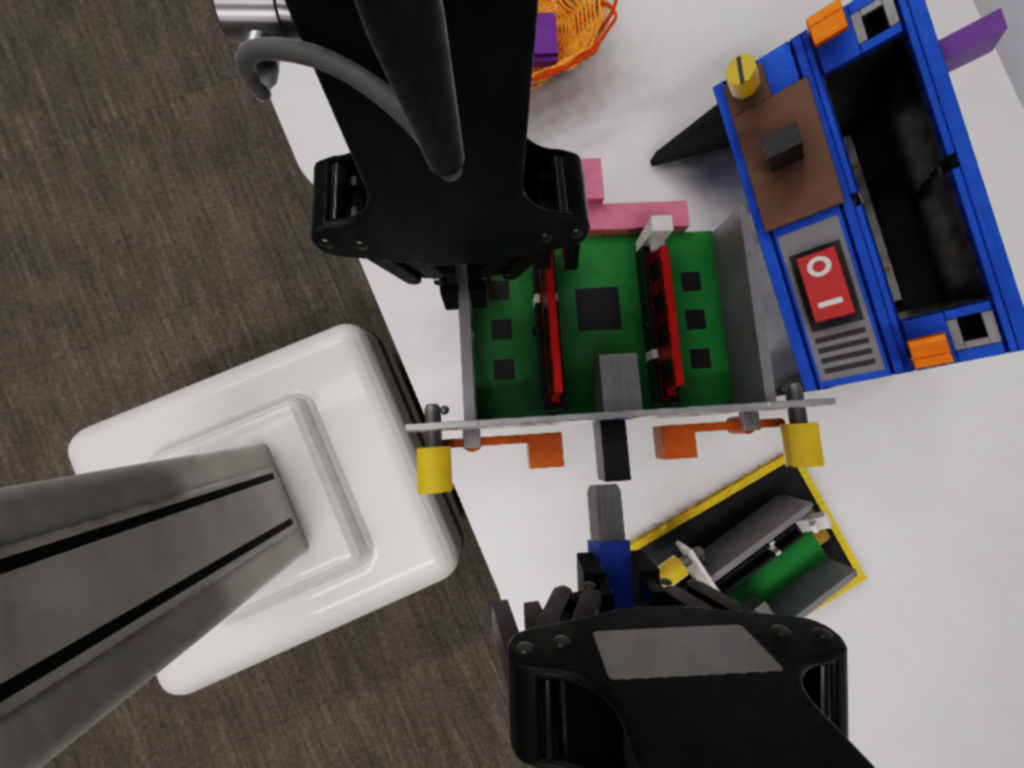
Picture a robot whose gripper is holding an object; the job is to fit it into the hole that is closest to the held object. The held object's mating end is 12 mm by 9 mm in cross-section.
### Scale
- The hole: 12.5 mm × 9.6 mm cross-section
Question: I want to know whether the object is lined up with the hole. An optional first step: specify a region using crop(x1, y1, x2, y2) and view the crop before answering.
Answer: crop(470, 360, 710, 600)
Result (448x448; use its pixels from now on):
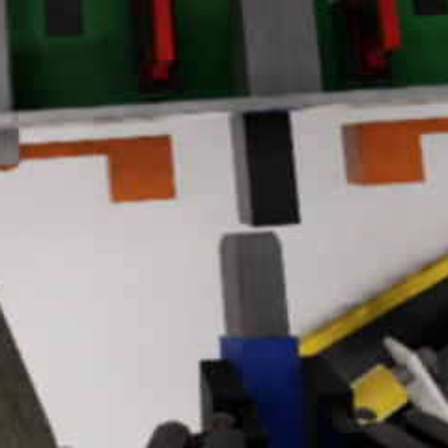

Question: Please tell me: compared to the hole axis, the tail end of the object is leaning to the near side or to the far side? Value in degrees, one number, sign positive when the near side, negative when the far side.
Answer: +6.4

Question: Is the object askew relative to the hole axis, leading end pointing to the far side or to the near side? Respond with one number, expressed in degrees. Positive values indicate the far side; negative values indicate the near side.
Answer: +6.4

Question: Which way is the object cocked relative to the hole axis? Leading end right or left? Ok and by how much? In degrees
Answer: Left, 0.4 degrees

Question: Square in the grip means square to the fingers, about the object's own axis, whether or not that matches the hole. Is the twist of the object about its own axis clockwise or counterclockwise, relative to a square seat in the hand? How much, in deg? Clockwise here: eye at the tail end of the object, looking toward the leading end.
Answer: Clockwise, 12.5 degrees

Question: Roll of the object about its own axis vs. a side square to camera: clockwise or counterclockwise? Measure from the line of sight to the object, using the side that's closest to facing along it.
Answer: Clockwise

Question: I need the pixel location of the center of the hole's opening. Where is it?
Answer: (279, 109)

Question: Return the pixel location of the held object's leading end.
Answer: (248, 232)

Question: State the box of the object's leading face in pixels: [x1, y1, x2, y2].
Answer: [219, 231, 277, 233]

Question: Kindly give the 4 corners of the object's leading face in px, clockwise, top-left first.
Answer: (219, 233), (233, 232), (277, 231), (262, 231)

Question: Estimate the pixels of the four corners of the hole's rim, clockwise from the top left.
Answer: (246, 112), (257, 110), (314, 106), (300, 109)

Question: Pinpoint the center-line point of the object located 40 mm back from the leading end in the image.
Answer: (264, 416)

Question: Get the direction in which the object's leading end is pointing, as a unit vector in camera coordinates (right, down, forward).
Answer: [-0.04, -0.97, 0.24]

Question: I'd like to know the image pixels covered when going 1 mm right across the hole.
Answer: 4.3

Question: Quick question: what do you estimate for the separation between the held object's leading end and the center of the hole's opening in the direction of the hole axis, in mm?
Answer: 28.2 mm

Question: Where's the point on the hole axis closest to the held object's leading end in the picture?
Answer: (290, 230)

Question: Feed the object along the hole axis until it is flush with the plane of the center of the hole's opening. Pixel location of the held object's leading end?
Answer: (238, 112)
